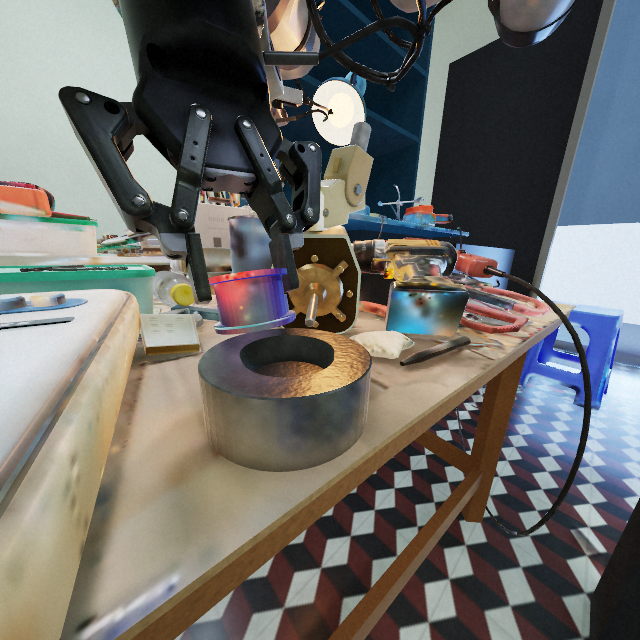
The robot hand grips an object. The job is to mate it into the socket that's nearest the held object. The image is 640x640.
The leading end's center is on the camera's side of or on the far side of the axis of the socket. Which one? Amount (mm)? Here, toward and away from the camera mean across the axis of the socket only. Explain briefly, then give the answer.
Leading end at (257, 324), socket at (288, 351)
Gap along the axis ≈ 8.4 mm
Pushed straight in, it lands at (257, 336)
Its miss has a component of 16.8 px away from the camera
Scale that way ≈ 0.56 px/mm
Offset = 16.8 / 0.56 = 30.0 mm
Answer: far side, 30.0 mm

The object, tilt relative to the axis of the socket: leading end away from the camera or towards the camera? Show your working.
If it were straight, the object would be seen about 74° from end-on
It's seen about 82° from end-on
Its upper end leans 82 - 74 = 8° away from the camera, so its leading end points towards the camera
Answer: towards

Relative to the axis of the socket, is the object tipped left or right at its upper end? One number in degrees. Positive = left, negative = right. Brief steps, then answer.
Leading end at (257, 324)
30 mm back along its center line: (248, 280)
If it were straight, that would be at (255, 280)
The difference has a component of 7.2 px left
At about 1.59 px/mm, that's 7.2 / 1.59 = 4.5 mm
Its upper end leans asin(4.5 / 30) = 9° that way, so its leading end points right
Answer: 9
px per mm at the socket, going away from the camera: 0.7
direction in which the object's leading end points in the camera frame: [0.15, 0.98, 0.15]
